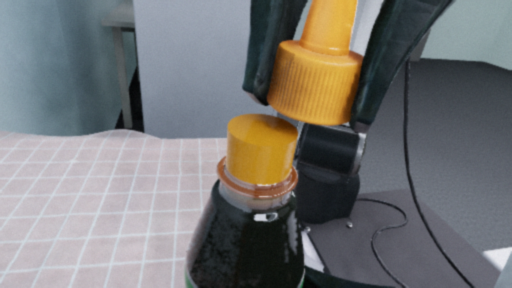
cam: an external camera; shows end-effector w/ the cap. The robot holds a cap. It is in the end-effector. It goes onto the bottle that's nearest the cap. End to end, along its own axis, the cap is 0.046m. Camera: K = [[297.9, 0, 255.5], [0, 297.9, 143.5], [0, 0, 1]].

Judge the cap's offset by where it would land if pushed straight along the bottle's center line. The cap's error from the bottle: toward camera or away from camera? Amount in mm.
Away from camera, 7.6 mm.

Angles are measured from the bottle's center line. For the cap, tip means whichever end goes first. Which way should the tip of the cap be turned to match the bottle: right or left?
Right

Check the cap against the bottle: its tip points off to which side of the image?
Left

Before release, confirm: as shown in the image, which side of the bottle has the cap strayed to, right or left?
Right
